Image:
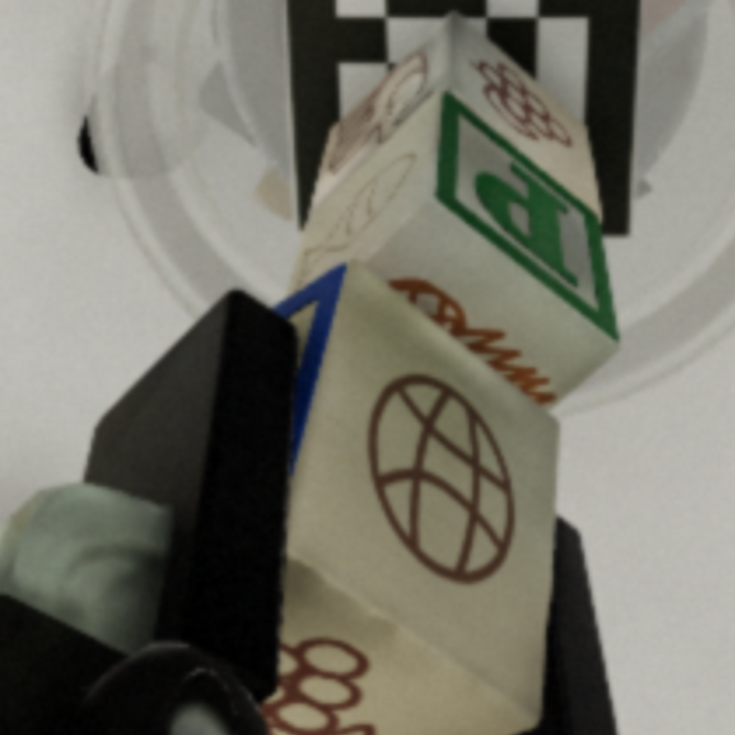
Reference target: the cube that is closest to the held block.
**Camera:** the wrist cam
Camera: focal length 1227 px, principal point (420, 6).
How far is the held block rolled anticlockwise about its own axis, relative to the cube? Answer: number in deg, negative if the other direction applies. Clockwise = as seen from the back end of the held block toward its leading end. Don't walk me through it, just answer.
-5
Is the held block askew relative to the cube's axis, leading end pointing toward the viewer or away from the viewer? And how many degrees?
Toward, 14 deg
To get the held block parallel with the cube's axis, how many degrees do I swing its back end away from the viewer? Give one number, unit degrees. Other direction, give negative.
-14
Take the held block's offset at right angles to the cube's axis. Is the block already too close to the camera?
Yes
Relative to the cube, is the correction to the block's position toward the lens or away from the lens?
Away from the lens
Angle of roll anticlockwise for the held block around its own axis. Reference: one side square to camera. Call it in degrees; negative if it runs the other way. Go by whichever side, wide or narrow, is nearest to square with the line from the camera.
-35
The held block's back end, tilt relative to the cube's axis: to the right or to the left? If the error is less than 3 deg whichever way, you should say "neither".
Left
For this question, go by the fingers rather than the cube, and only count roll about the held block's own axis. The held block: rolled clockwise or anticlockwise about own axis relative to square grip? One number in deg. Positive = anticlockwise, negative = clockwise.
-3
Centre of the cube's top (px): (444, 354)
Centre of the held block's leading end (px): (358, 398)
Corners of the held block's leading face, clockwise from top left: (159, 375), (351, 251), (565, 422), (364, 520)
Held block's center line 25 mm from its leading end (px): (305, 640)
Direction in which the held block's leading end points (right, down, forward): [0.14, -0.56, 0.82]
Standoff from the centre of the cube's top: 17.0 mm
